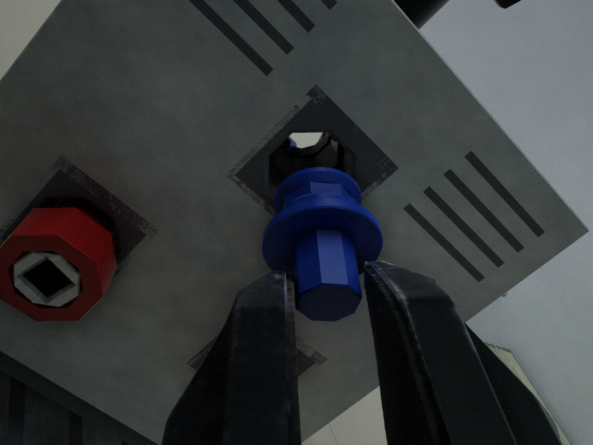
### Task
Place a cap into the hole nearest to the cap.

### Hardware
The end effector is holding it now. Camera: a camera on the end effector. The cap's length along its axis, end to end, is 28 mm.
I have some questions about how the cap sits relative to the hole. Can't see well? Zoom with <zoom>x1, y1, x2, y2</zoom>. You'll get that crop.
<zoom>160, 70, 460, 370</zoom>
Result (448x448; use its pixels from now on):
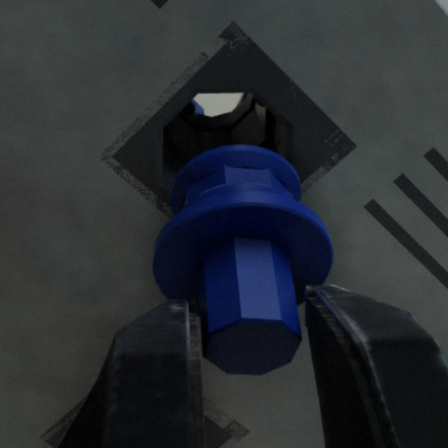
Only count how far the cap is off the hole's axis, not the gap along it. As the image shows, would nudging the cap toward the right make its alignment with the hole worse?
Yes
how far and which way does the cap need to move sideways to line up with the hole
0.7 mm left
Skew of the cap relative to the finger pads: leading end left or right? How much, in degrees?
left, 0.6°
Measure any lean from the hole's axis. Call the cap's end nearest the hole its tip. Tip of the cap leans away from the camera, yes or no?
No
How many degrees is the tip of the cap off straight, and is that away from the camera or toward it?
18.7°, toward the camera
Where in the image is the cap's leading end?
(234, 184)
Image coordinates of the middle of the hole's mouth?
(223, 153)
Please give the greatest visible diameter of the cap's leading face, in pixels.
122 px
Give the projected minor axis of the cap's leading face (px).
88 px
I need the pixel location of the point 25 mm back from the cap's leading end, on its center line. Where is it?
(249, 328)
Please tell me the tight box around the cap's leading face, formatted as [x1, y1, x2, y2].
[173, 137, 295, 226]
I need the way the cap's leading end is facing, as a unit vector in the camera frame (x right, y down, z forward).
[-0.05, -0.72, 0.69]
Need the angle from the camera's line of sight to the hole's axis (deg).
22.8°
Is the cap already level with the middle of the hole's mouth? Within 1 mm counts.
no
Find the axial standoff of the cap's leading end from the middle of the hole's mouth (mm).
10.7 mm
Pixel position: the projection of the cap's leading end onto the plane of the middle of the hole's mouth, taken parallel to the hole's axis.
(228, 154)
